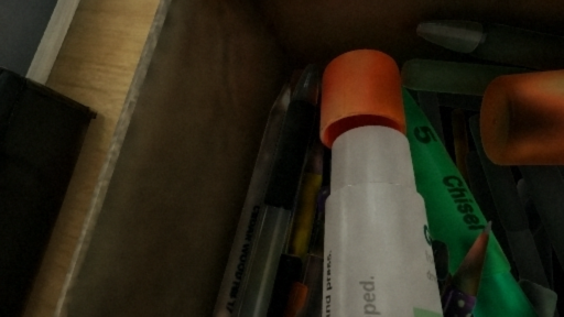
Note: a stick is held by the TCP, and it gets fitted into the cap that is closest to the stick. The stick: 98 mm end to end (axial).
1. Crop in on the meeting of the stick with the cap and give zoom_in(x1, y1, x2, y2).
zoom_in(250, 47, 520, 317)
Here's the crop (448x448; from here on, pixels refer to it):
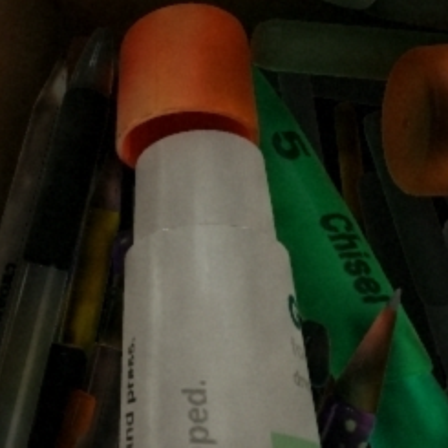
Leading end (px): (197, 169)
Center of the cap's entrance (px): (185, 148)
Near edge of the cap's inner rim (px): (183, 111)
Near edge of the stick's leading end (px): (196, 130)
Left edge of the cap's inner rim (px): (122, 151)
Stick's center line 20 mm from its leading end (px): (204, 266)
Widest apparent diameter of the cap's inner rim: 130 px
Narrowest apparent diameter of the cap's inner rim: 65 px
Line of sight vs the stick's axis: 55°
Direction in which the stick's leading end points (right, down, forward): [0.10, -0.83, 0.55]
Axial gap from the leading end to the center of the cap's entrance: 3.6 mm
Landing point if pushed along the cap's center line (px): (197, 153)
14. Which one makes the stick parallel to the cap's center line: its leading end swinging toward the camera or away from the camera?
Toward
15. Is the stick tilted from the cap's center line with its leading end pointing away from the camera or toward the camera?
Away
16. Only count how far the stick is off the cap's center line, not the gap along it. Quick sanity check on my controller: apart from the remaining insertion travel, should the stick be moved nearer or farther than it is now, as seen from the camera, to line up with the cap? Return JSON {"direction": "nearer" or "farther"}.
{"direction": "nearer"}
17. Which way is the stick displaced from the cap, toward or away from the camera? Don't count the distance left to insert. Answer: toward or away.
away
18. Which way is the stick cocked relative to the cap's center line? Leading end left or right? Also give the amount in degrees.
Left, 1°
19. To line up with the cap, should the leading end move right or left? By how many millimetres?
Left, 2.1 mm
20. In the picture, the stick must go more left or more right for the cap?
More left
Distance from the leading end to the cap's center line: 3.1 mm
